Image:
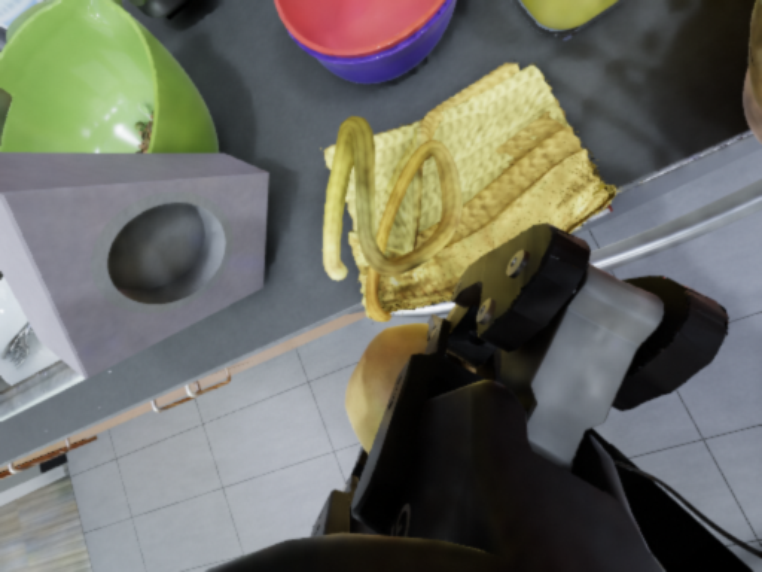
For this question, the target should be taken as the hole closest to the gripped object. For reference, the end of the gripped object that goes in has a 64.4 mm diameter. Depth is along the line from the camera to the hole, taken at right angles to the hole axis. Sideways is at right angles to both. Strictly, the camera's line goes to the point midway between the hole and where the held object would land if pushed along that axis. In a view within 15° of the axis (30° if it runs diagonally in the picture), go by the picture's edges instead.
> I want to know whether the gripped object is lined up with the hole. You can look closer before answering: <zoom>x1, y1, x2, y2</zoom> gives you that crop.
<zoom>0, 50, 430, 480</zoom>
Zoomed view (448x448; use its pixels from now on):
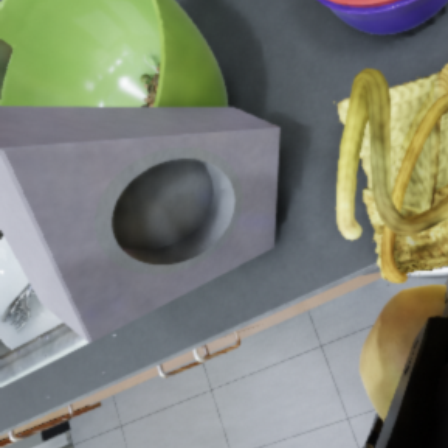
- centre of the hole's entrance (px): [184, 214]
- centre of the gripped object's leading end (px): [373, 325]
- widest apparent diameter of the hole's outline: 128 px
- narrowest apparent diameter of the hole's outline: 99 px
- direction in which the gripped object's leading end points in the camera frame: [-0.89, -0.45, 0.09]
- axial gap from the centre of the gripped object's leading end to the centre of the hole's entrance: 127.0 mm
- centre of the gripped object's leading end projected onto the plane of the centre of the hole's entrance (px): [188, 216]
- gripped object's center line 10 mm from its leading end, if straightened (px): [391, 336]

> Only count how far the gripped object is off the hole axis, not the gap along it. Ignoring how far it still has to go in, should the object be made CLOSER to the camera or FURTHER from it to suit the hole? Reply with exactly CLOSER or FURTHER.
CLOSER

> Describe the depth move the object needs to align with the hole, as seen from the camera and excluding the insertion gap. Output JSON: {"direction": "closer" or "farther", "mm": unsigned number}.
{"direction": "closer", "mm": 3.1}

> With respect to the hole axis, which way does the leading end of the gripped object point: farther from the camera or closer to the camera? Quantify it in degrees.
8° closer
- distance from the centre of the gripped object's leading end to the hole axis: 3.1 mm
